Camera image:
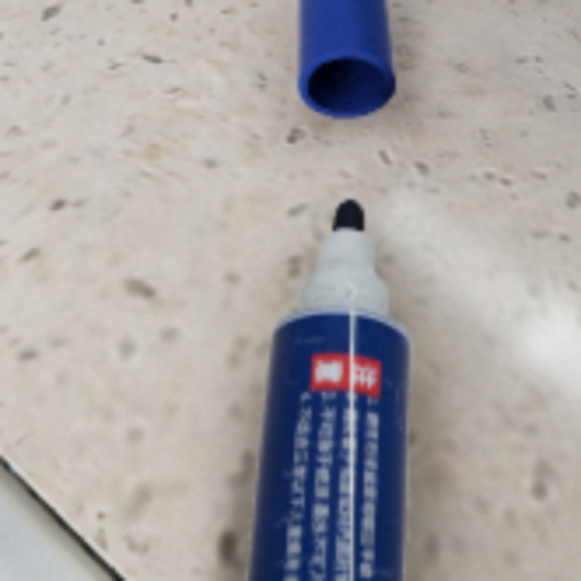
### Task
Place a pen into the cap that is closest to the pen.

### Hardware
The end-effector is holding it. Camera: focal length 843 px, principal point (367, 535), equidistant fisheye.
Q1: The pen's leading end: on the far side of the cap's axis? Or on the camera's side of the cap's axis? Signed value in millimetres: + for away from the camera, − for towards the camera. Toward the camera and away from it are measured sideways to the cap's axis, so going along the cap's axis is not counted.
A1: +2.0
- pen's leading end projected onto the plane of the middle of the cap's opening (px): (344, 95)
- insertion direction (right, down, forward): [-0.05, -0.96, 0.27]
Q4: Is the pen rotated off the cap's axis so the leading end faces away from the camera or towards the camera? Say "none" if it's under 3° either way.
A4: none
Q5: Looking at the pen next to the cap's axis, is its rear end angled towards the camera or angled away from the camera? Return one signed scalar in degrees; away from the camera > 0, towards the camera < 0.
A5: 0
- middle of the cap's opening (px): (347, 86)
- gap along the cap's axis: 22.7 mm
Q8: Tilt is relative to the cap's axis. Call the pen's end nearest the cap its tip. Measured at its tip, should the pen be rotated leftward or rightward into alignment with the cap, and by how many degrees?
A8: Leftward, 6°
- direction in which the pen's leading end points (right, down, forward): [0.04, -0.96, 0.28]
